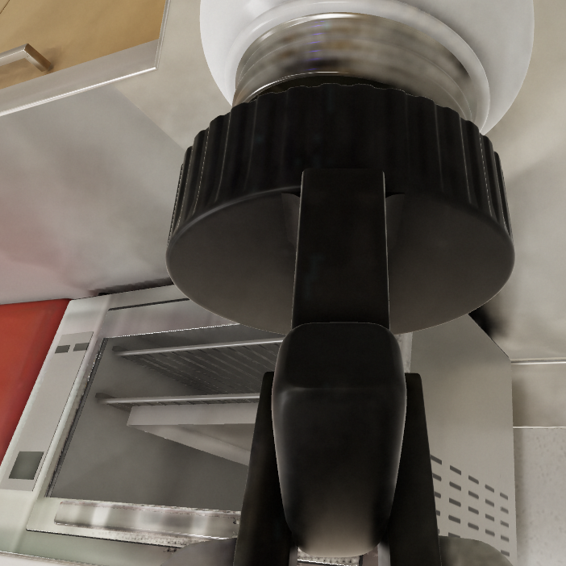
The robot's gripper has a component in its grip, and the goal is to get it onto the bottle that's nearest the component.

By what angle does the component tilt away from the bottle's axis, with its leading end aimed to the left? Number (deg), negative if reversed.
+7.1

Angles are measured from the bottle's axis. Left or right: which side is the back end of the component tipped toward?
Right

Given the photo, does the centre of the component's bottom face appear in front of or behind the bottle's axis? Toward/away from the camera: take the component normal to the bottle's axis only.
In front

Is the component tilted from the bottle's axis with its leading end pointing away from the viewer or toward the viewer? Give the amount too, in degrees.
Away, 1.3 degrees
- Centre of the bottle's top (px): [347, 156]
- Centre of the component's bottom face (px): [343, 191]
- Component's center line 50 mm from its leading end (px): [341, 435]
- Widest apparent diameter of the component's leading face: 320 px
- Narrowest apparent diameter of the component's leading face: 180 px
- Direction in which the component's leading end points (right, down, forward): [-0.02, -0.81, 0.58]
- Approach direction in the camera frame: [0.11, -0.81, 0.57]
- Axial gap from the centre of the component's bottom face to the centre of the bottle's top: 13.0 mm
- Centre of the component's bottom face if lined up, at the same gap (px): [339, 202]
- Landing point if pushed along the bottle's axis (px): [350, 144]
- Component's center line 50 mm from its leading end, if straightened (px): [304, 433]
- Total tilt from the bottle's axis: 7.2 degrees
